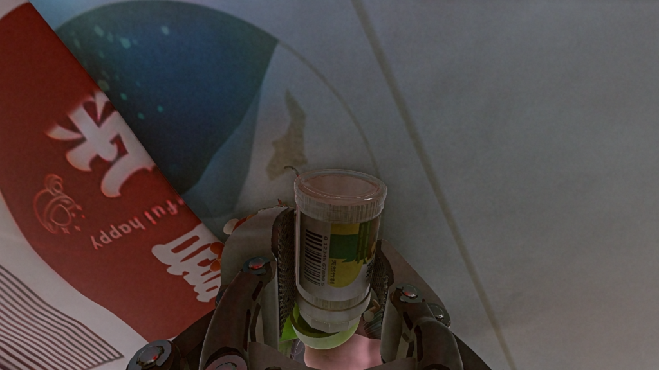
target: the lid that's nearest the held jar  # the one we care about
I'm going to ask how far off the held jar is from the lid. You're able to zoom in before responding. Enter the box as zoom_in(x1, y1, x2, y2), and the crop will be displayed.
zoom_in(160, 100, 430, 370)
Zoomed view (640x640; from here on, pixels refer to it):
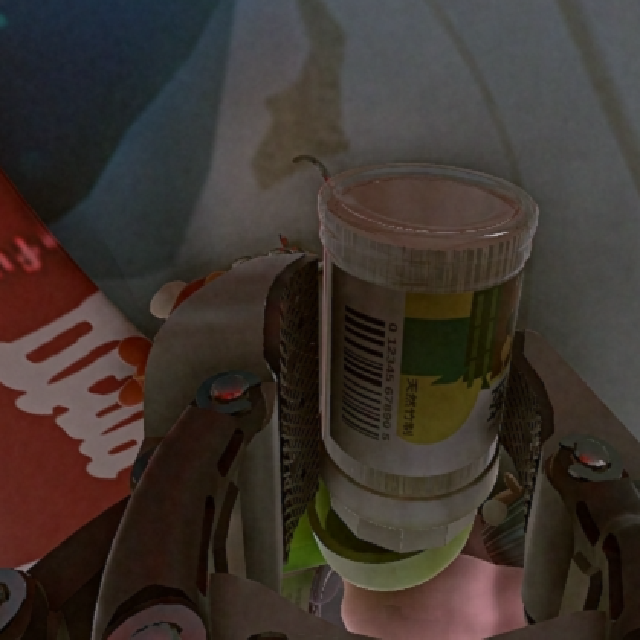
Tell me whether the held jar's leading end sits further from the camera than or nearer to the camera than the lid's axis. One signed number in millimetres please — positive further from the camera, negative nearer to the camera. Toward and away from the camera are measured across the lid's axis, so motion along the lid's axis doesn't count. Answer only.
-7.1
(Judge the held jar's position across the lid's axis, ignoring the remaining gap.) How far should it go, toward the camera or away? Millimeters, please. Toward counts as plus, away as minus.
-7.1 mm
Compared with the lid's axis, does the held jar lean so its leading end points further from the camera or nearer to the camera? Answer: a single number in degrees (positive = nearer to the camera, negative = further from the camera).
-2.9
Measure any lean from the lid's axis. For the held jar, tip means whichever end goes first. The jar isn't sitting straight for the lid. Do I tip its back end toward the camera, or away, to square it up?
Away
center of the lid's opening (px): (389, 481)
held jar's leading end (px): (404, 479)
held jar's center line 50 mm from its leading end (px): (419, 300)
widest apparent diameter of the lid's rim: 153 px
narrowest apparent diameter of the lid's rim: 120 px
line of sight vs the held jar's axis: 42.4°
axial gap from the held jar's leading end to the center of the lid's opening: 6.6 mm
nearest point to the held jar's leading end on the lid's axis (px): (384, 462)
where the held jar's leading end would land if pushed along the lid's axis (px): (409, 499)
